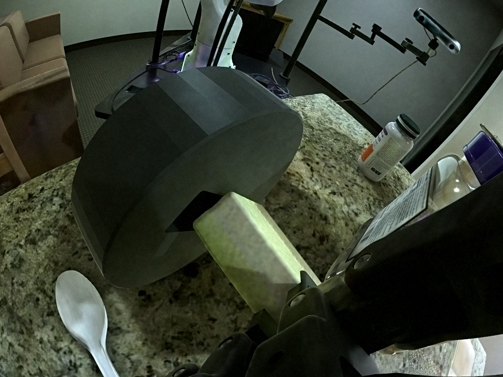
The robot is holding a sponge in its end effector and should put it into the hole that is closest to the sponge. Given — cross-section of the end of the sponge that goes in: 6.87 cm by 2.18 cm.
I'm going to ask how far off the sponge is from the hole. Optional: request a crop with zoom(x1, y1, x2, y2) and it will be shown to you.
zoom(140, 120, 370, 350)
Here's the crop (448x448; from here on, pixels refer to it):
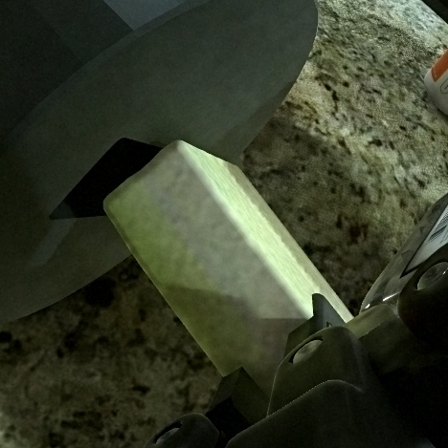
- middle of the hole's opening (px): x=151, y=184
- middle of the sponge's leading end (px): x=183, y=177
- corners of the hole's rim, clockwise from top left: x=121, y=136, x=214, y=162, x=167, y=209, x=44, y=220
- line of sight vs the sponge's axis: 77°
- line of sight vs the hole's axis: 74°
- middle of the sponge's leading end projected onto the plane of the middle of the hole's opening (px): x=177, y=171
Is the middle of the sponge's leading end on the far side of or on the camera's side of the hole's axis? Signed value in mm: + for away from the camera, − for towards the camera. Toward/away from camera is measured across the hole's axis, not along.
7.5
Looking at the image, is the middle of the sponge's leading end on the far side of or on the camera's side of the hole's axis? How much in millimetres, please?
far side, 7.5 mm
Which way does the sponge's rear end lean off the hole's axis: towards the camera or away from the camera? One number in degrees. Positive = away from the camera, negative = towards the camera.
1
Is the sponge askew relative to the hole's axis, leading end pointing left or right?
right
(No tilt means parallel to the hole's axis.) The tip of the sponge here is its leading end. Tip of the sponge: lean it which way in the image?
Left
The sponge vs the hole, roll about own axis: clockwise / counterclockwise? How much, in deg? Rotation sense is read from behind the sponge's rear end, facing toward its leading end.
clockwise, 2°
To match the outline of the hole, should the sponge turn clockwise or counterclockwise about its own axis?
counterclockwise
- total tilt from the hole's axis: 6°
